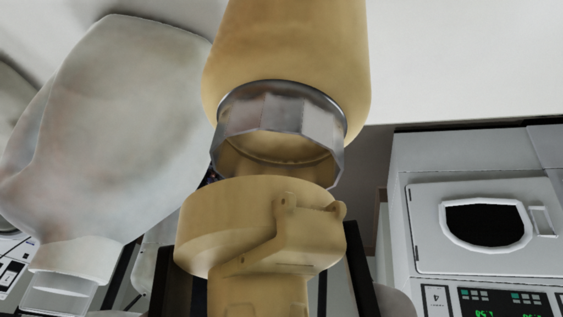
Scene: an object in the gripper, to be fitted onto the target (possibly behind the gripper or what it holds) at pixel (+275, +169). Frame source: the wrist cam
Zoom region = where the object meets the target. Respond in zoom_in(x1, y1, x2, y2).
zoom_in(100, 7, 410, 317)
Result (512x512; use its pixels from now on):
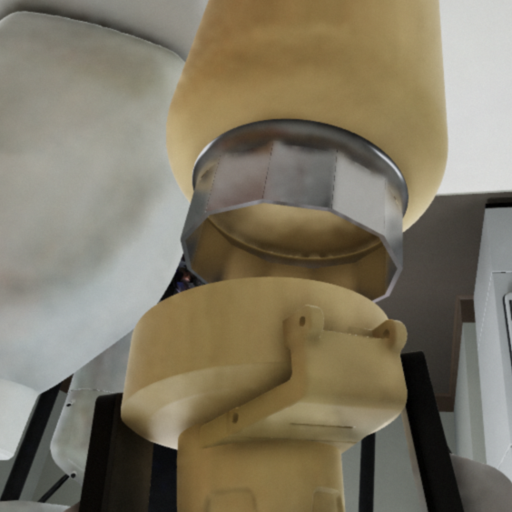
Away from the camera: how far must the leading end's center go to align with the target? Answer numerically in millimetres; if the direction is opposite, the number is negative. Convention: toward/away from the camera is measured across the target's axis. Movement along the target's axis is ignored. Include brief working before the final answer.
Leading end at (264, 345), target at (290, 269)
Gap along the axis ≈ 21.6 mm
Pushed straight on, it lands at (275, 276)
Its miss has a component of 9.7 px away from the camera
Scale that way ≈ 1.69 px/mm
Offset = 9.7 / 1.69 = 5.7 mm
Answer: -5.7
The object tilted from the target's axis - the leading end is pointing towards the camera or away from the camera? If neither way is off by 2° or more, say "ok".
Away
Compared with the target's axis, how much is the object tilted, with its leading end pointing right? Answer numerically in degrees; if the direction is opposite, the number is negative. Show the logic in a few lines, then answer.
Leading end at (264, 345)
30 mm back along its center line: (266, 462)
If it were straight, that would be at (245, 462)
The difference has a component of 20.0 px right
At about 4.19 px/mm, that's 20.0 / 4.19 = 4.8 mm
Its rear end leans asin(4.8 / 30) = 9° that way, so its leading end points left
Answer: -9
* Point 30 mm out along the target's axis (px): (276, 370)
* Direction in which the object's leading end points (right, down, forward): [-0.06, -0.81, 0.58]
